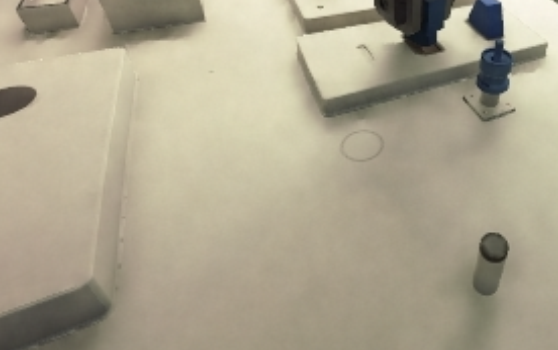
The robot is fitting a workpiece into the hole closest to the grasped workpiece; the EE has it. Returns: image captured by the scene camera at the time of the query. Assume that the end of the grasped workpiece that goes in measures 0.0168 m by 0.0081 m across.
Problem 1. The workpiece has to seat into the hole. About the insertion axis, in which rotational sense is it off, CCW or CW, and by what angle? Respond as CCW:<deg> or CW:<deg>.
CCW:22
